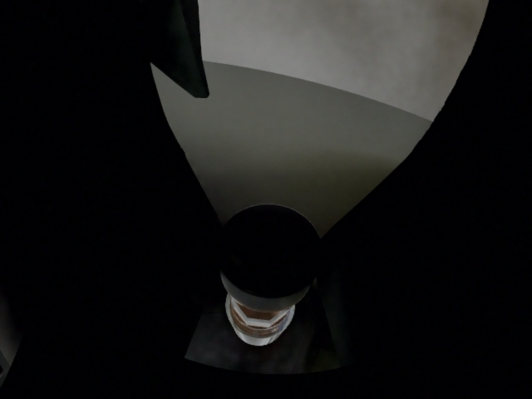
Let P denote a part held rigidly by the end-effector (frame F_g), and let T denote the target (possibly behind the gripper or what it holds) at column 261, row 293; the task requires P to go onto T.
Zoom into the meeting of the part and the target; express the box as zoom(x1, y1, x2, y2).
zoom(170, 200, 340, 370)
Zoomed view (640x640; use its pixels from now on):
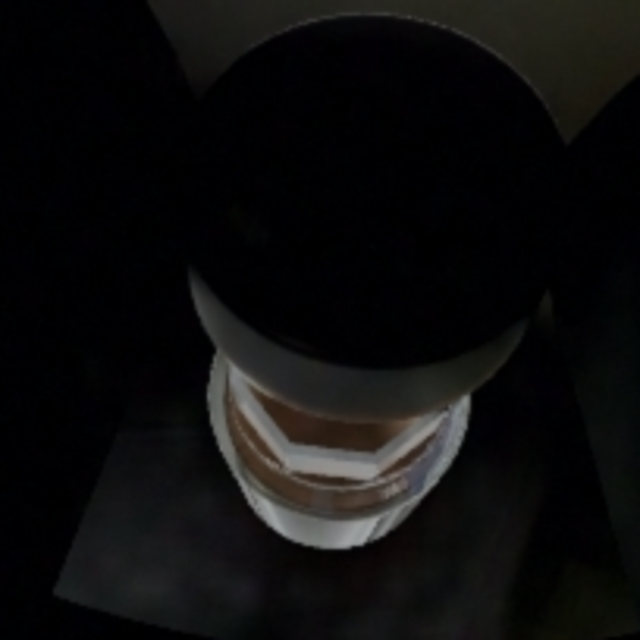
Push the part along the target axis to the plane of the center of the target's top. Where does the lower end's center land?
(351, 338)
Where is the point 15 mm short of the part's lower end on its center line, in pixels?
(374, 189)
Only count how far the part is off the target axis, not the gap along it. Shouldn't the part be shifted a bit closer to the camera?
Yes
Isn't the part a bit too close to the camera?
No
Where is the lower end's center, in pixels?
(364, 255)
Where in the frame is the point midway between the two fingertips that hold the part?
(382, 110)
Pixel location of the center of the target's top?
(345, 353)
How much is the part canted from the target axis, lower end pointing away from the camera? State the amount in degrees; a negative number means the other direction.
-4
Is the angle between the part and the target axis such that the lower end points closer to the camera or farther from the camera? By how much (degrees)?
Closer, 4°
